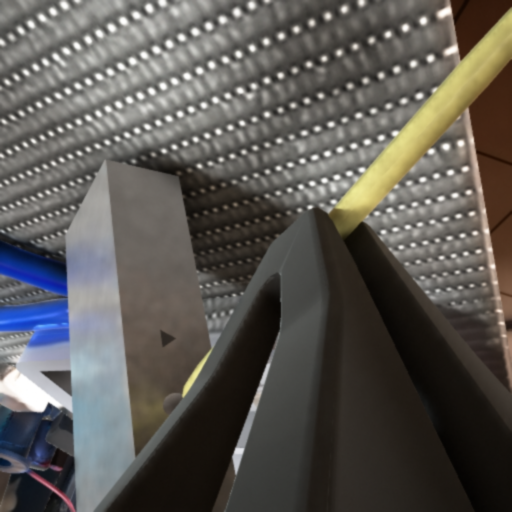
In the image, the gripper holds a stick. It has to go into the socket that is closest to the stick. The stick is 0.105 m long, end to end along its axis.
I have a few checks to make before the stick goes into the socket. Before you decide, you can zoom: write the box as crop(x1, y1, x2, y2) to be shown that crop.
crop(120, 370, 220, 470)
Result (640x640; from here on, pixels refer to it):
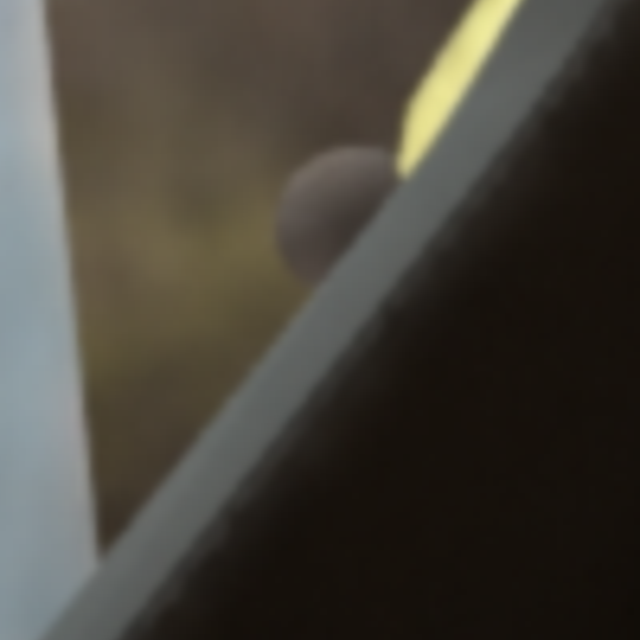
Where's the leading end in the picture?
(413, 168)
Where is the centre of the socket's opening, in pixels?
(358, 222)
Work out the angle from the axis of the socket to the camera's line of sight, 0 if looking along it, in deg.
30
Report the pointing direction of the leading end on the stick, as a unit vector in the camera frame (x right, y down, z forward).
[-0.56, 0.69, 0.46]
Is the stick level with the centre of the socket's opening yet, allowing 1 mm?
No
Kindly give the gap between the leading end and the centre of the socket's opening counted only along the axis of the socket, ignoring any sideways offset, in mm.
4.8
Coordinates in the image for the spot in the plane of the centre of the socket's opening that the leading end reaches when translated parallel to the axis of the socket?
(357, 203)
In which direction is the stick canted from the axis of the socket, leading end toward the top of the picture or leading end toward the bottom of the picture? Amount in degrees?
16° down
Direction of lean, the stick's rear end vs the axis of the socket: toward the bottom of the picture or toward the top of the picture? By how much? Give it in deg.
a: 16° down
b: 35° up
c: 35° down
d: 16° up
d
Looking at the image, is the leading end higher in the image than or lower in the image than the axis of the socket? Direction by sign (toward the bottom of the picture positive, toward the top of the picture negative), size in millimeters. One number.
-0.7
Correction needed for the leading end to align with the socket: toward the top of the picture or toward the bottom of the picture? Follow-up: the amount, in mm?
0.7 mm down
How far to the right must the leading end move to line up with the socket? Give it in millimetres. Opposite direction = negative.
0.1
